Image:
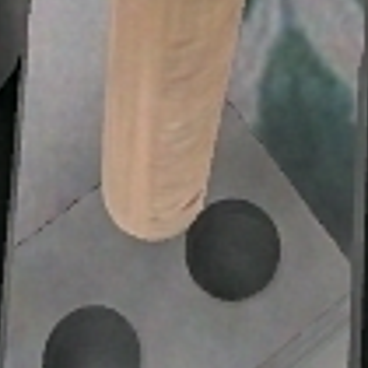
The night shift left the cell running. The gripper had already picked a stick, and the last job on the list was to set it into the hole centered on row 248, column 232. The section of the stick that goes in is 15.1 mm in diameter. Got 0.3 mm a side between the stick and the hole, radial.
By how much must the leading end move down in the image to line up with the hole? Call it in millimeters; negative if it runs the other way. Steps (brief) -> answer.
Leading end at (154, 188), hole at (232, 248)
Gap along the axis ≈ 31.6 mm
Pushed straight in, it lands at (170, 240)
Its miss has a component of 9.3 px up in the image
Scale that way ≈ 6.57 px/mm
Offset = 9.3 / 6.57 = 1.4 mm
=> 1.4
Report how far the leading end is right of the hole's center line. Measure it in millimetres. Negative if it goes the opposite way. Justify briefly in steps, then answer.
Leading end at (154, 188), hole at (232, 248)
Gap along the axis ≈ 31.6 mm
Pushed straight in, it lands at (170, 240)
Its miss has a component of 61.7 px left
Scale that way ≈ 6.12 px/mm
Offset = 61.7 / 6.12 = 10.1 mm
=> -10.1
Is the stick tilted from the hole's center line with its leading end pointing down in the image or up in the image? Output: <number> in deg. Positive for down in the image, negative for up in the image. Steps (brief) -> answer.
Leading end at (154, 188)
50 mm back along its center line: (167, 43)
If it were straight, that would be at (117, 72)
The difference has a component of 28.8 px up in the image
At about 8.45 px/mm, that's 28.8 / 8.45 = 3.4 mm
Its tail end leans asin(3.4 / 50) = 4° that way, so its leading end points down in the image
=> 4
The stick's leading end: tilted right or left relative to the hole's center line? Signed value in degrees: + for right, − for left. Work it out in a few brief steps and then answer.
Leading end at (154, 188)
50 mm back along its center line: (167, 43)
If it were straight, that would be at (117, 72)
The difference has a component of 49.5 px right
At about 8.5 px/mm, that's 49.5 / 8.5 = 5.8 mm
Its tail end leans asin(5.8 / 50) = 7° that way, so its leading end points left
=> -7
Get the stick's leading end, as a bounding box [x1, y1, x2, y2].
[102, 137, 205, 242]
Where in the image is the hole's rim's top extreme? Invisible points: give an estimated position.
(230, 197)
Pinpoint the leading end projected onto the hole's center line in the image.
(223, 196)
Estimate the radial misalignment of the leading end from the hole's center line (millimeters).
10.2 mm
